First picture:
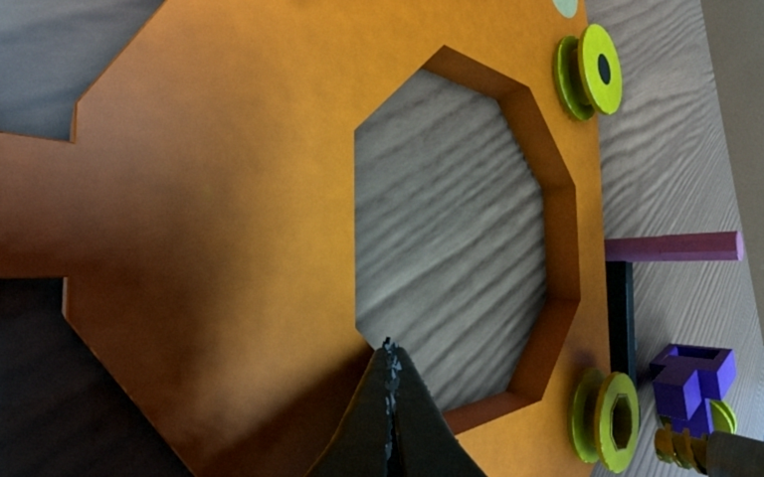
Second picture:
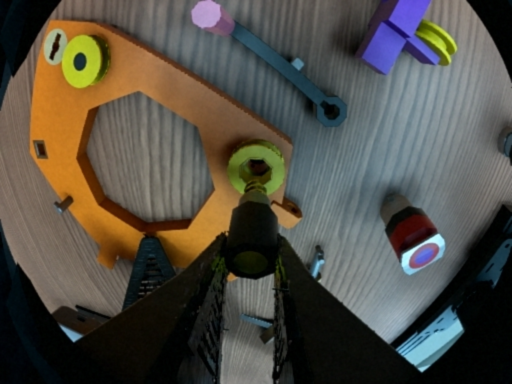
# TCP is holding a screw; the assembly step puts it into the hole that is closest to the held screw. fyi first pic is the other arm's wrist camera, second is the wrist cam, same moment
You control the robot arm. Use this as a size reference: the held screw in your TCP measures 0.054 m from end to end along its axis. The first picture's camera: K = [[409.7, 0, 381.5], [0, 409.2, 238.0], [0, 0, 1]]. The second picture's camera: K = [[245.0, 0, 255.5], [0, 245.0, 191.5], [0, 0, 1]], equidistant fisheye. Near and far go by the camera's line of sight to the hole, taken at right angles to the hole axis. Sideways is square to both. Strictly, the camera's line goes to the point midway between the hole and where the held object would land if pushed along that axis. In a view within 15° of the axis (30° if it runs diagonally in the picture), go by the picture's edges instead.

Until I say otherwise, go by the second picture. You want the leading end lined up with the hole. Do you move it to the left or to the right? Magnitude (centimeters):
0.07 cm left
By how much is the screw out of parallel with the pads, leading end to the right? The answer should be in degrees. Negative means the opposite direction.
0
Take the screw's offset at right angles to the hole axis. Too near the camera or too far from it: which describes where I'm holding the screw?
Too far from it.
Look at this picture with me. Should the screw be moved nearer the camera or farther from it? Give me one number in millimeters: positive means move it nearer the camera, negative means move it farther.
+3.1 mm
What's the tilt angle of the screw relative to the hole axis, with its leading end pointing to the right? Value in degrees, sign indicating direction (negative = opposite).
-1
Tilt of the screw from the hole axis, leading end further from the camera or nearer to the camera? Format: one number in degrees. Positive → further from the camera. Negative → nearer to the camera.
-1
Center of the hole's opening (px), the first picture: (622, 421)
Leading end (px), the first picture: (657, 440)
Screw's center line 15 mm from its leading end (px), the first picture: (714, 456)
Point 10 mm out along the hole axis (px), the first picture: (654, 430)
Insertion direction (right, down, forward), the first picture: [-0.64, 0.06, 0.77]
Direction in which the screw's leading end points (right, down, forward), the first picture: [-0.63, 0.04, 0.77]
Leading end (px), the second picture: (255, 187)
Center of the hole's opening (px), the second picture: (255, 173)
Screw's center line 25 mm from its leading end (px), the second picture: (253, 216)
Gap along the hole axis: 1.16 cm
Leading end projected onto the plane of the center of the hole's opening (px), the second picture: (256, 177)
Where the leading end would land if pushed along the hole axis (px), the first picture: (620, 429)
